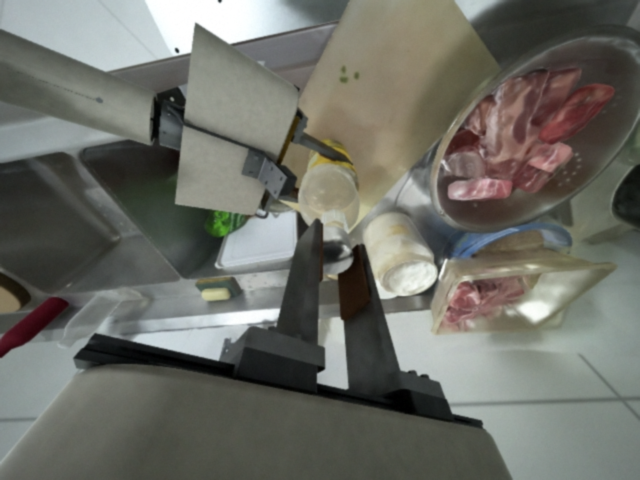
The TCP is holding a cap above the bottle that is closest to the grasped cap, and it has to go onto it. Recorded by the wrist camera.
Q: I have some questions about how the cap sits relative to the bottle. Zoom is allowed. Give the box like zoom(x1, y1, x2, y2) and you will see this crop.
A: zoom(270, 180, 370, 280)
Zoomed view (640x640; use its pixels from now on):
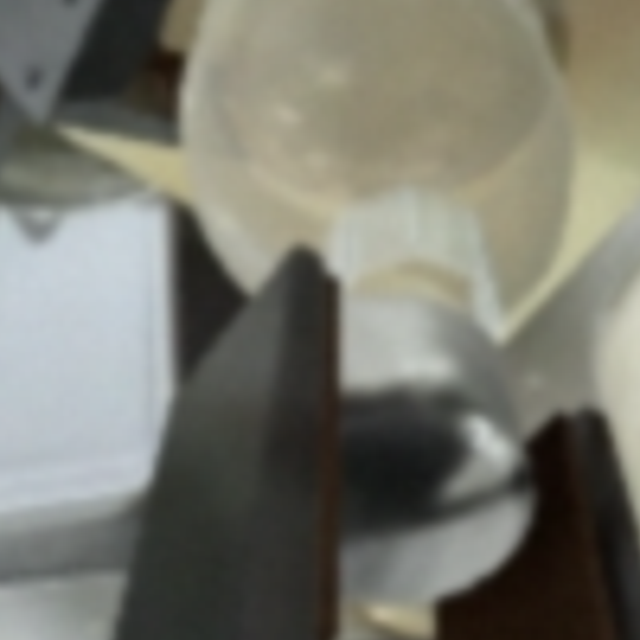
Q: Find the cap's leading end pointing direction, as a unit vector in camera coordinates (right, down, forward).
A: [-0.01, -0.62, 0.79]
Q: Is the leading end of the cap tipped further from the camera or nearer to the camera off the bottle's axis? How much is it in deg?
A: 0 degrees
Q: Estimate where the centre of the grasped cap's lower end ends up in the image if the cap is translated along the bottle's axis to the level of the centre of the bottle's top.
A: (376, 297)
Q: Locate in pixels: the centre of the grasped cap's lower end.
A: (382, 399)
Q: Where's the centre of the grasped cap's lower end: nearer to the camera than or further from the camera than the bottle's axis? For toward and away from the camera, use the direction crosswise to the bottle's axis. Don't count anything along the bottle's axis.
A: Nearer
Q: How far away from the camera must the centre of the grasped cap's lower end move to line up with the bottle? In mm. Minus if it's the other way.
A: +5.2
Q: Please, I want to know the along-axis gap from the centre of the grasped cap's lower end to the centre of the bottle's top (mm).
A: 20.6
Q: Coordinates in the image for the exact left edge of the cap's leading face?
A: (253, 409)
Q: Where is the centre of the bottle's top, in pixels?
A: (411, 328)
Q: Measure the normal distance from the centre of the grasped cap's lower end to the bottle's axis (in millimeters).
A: 6.7
